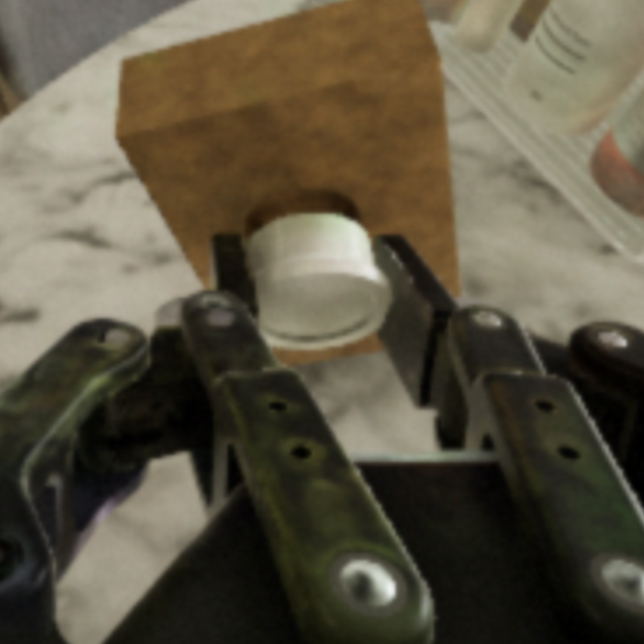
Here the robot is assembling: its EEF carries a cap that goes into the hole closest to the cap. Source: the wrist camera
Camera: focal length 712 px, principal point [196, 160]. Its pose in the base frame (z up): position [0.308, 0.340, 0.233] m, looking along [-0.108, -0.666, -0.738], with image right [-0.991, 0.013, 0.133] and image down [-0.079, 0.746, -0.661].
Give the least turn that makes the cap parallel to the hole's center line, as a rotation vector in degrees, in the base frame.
[1, 0, 0]
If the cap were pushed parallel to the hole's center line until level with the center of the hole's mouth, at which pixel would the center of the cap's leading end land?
[298, 192]
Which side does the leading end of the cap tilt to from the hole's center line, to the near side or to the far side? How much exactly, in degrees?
Near side, 1°
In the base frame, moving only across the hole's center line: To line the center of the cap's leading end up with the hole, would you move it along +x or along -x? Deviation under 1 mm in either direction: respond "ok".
-x
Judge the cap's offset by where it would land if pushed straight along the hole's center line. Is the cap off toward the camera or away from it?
toward
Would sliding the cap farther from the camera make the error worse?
No
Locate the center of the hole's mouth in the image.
[302, 225]
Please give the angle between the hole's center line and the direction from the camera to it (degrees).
54°
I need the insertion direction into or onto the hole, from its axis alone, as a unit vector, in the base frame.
[0.00, -1.00, 0.00]
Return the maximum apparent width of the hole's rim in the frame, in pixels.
118 px
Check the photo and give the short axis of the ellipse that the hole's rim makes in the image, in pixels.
69 px
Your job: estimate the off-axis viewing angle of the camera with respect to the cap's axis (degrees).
57°
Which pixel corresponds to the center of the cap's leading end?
[306, 249]
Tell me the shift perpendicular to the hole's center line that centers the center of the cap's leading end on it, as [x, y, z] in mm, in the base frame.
[-4.5, 0.0, -13.5]
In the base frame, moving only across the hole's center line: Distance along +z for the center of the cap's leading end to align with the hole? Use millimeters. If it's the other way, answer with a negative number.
-13.5
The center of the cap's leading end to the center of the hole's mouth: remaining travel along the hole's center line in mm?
17.1 mm
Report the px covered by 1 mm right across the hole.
3.8
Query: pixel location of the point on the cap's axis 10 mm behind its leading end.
[311, 286]
